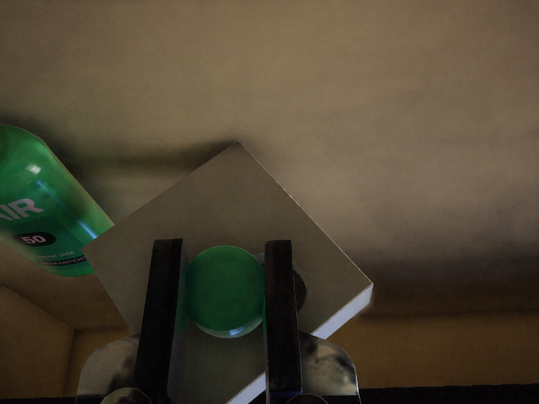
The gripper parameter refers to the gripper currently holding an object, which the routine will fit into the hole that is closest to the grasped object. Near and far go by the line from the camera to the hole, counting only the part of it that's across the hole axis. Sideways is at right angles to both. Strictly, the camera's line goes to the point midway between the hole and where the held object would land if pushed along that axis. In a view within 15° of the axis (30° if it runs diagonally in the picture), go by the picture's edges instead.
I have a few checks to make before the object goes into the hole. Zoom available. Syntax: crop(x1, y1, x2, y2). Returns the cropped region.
crop(100, 154, 350, 404)
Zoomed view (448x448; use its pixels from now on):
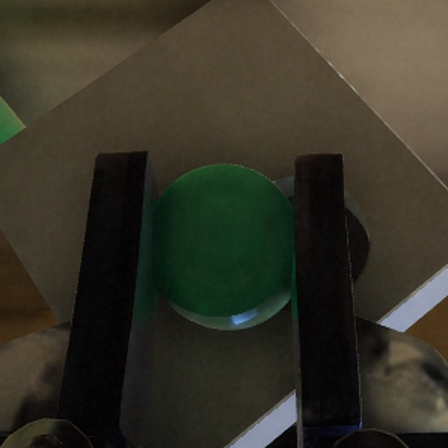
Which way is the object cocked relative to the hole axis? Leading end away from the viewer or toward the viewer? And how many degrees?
8.5° away
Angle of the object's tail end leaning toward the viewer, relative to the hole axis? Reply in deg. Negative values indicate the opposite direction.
8.5
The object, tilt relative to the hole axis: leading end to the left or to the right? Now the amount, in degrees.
1.1° left
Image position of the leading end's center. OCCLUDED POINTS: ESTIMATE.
[230, 254]
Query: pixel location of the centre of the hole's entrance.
[298, 240]
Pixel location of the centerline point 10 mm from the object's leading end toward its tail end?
[223, 242]
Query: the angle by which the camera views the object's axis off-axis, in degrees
11.5
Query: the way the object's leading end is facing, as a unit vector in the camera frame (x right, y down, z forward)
[0.02, 0.35, 0.94]
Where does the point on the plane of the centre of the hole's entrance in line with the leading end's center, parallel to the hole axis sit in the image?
[242, 275]
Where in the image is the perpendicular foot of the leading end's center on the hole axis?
[290, 217]
